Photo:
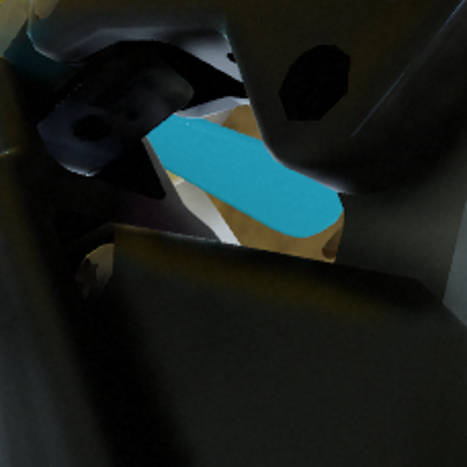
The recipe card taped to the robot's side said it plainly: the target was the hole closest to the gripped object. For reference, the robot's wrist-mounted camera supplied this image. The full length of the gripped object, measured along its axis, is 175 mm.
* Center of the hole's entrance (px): (349, 230)
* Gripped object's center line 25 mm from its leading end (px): (276, 189)
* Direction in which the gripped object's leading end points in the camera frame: [0.72, 0.34, 0.60]
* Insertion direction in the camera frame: [0.68, 0.23, 0.70]
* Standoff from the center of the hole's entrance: 18.6 mm
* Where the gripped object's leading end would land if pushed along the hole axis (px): (366, 224)
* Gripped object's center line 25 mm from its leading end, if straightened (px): (281, 200)
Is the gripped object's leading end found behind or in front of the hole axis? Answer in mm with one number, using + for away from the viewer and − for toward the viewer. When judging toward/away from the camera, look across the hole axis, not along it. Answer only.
-5.4
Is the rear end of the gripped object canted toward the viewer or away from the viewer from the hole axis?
Away
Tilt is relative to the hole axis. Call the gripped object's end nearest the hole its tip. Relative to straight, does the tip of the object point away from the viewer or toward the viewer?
toward
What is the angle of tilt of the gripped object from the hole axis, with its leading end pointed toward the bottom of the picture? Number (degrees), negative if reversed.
+6
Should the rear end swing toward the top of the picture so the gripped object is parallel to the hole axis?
No
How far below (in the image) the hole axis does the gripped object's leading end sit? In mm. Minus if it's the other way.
-3.2
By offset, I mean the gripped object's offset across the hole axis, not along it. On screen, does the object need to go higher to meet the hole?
No
